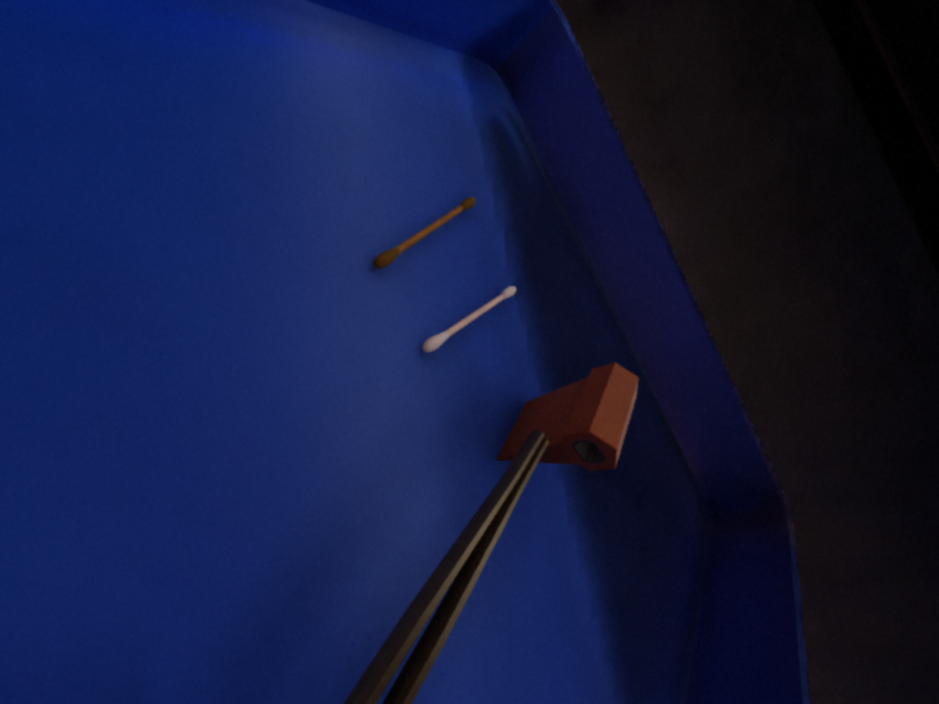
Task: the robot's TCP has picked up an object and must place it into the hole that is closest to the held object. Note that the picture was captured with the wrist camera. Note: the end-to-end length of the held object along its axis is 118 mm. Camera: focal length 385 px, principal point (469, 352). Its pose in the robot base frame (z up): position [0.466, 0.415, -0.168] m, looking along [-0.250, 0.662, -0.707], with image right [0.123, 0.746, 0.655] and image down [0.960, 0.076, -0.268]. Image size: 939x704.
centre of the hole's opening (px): (588, 452)
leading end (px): (539, 437)
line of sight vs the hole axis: 52°
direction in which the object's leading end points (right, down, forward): [0.54, -0.55, 0.64]
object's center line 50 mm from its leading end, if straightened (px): (459, 600)
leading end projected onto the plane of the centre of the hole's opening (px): (546, 424)
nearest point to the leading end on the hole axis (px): (583, 466)
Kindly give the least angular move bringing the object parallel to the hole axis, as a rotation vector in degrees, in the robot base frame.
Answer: [-2, -2, 3]
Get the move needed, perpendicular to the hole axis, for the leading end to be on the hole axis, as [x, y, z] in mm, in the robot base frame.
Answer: [10.1, 8.9, 7.6]
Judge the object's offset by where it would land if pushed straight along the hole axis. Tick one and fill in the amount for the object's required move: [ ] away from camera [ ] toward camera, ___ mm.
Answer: Away from camera, 3.8 mm
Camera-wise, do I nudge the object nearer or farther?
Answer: farther
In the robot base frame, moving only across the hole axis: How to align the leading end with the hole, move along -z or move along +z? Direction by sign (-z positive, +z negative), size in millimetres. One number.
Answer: -7.6
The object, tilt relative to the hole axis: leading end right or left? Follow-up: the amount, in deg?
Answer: right, 4°
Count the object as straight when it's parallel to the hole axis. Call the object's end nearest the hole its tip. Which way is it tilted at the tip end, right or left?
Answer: right
